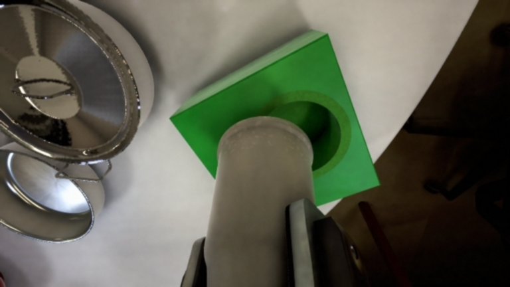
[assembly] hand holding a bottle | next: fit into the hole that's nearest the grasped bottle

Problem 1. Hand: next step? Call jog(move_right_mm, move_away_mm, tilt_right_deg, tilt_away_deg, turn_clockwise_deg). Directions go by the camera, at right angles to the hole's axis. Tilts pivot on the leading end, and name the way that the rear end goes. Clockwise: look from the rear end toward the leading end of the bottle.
jog(18.5, 5.7, 3, -12, 0)
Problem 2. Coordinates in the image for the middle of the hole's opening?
(298, 140)
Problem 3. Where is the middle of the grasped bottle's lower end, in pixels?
(264, 153)
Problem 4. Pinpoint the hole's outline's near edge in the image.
(294, 101)
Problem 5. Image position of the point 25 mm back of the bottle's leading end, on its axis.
(263, 195)
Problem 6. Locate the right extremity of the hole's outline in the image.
(341, 135)
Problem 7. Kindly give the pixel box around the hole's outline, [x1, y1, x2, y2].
[257, 101, 340, 174]
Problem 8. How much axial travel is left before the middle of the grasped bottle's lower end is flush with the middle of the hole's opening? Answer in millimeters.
19.0 mm
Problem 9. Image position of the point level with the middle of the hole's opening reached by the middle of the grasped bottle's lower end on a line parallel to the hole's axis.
(264, 136)
